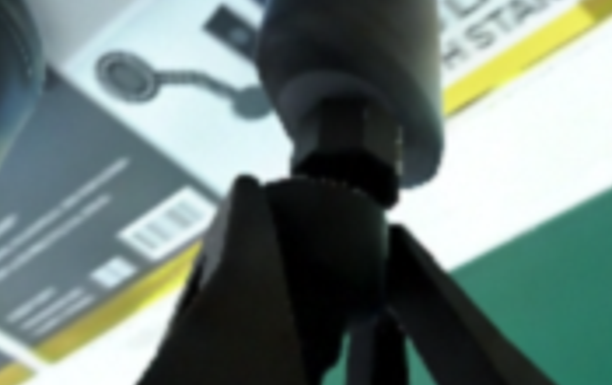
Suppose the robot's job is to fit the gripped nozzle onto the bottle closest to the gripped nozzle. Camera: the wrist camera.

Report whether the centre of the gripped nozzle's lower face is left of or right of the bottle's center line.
Left
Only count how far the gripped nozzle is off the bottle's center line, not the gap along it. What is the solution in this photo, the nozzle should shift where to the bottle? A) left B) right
B
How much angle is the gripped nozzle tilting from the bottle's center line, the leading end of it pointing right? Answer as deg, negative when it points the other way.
0
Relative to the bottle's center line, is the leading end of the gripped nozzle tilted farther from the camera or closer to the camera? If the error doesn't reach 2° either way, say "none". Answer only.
Closer
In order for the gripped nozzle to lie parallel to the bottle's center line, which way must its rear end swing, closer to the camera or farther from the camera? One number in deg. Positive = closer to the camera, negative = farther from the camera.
14
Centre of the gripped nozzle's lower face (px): [312, 216]
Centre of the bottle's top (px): [344, 187]
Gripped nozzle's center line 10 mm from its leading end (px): [305, 270]
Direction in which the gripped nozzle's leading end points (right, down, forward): [0.10, -0.75, 0.65]
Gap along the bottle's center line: 8 mm
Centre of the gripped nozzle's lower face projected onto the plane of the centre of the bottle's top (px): [317, 180]
